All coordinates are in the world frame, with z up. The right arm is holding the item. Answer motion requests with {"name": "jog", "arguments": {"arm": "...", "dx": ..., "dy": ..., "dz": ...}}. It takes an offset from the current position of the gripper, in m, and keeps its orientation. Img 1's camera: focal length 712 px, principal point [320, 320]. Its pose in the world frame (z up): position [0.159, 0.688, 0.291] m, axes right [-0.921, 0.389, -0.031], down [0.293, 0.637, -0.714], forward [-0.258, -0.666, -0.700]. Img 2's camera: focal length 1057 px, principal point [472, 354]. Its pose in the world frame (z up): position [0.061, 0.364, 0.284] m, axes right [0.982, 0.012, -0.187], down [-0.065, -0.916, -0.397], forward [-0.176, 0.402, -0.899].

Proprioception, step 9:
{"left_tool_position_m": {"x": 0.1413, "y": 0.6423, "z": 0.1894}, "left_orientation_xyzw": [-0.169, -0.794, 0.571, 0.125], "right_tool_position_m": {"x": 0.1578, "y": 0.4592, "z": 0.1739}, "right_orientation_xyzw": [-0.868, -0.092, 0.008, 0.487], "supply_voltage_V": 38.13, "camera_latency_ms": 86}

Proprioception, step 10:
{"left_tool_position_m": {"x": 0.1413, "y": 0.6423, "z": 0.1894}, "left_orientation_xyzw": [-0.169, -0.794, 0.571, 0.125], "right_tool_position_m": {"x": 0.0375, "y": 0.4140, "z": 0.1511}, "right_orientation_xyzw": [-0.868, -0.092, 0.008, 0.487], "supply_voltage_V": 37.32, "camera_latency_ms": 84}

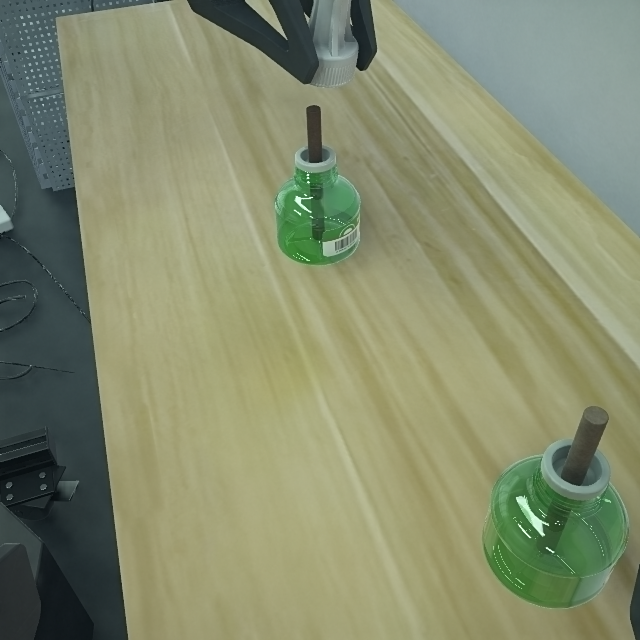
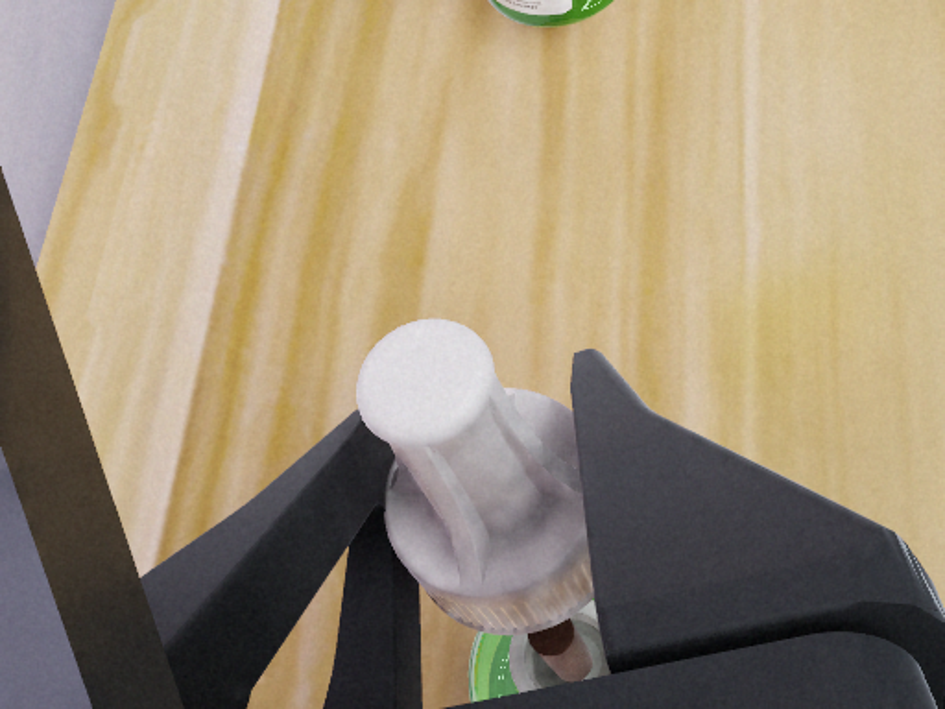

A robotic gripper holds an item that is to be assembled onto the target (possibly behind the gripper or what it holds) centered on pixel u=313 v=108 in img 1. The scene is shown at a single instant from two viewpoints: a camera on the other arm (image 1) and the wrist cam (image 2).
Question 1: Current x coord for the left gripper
0.1413

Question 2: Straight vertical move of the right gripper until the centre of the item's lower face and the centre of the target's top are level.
{"name": "jog", "arguments": {"arm": "right", "dx": 0.0000, "dy": 0.0000, "dz": -0.0235}}
